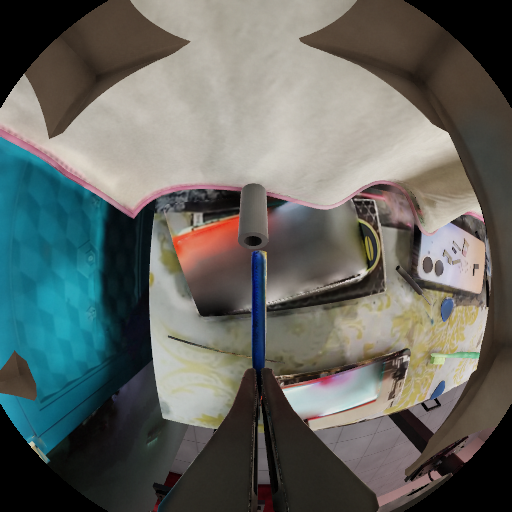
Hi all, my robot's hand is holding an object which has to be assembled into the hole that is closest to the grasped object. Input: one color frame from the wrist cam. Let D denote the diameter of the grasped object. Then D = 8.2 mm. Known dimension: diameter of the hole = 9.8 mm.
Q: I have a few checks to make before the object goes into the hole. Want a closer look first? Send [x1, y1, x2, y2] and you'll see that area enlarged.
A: [200, 220, 300, 320]
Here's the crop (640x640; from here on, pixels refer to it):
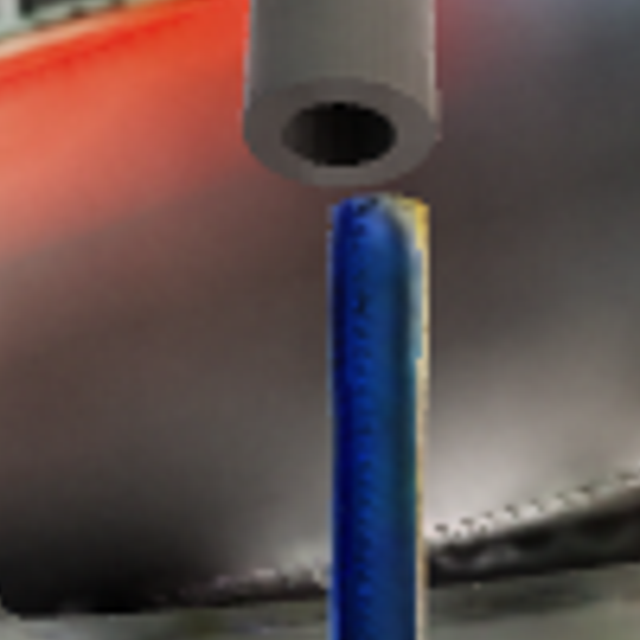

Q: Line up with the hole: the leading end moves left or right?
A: left

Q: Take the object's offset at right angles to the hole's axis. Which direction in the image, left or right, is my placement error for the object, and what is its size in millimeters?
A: Right, 3.3 mm

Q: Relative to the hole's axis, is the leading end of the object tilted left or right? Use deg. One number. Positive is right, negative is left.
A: 0

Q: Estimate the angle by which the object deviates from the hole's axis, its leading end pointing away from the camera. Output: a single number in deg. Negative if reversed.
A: -11

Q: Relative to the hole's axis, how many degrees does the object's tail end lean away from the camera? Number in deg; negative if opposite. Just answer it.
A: +11

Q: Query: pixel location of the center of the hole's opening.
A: (339, 136)

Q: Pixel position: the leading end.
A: (378, 211)

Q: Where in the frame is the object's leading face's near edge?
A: (378, 194)

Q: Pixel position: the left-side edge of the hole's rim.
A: (282, 136)

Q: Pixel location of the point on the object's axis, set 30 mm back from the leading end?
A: (376, 573)

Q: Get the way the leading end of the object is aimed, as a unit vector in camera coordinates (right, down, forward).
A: [0.01, -0.94, 0.33]

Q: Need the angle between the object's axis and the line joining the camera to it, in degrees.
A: 70°

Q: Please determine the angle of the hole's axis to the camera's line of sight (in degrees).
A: 55°

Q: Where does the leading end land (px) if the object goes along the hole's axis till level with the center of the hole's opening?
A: (377, 135)

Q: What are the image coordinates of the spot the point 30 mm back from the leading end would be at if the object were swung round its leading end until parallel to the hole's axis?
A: (380, 559)
